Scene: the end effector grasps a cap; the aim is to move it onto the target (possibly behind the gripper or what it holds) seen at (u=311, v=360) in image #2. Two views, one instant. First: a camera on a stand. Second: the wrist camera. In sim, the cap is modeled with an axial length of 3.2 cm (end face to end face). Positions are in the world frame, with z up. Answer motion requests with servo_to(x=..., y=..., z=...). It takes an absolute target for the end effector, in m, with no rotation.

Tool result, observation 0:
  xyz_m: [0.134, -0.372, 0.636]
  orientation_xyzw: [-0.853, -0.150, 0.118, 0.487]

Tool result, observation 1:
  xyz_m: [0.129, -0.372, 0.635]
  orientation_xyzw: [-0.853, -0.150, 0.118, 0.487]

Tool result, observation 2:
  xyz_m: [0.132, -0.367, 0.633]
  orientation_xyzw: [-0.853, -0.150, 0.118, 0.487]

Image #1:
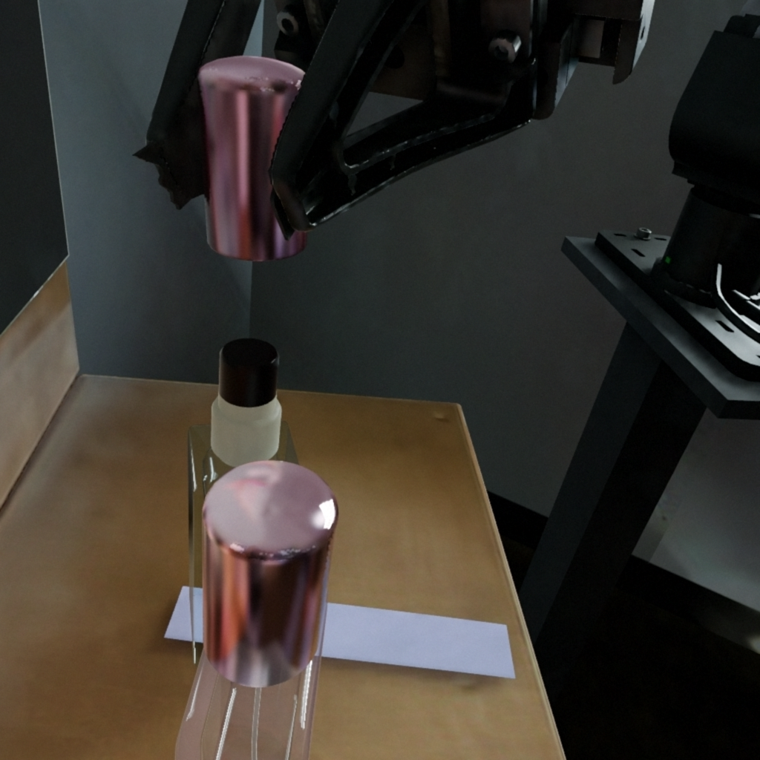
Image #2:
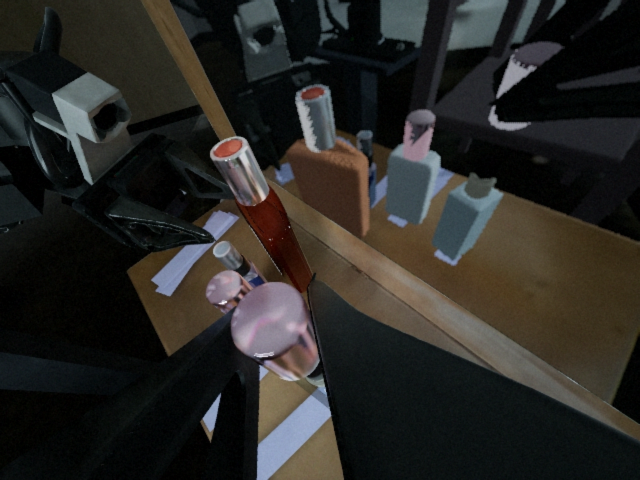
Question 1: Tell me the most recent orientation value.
[-0.853, -0.150, 0.118, 0.487]
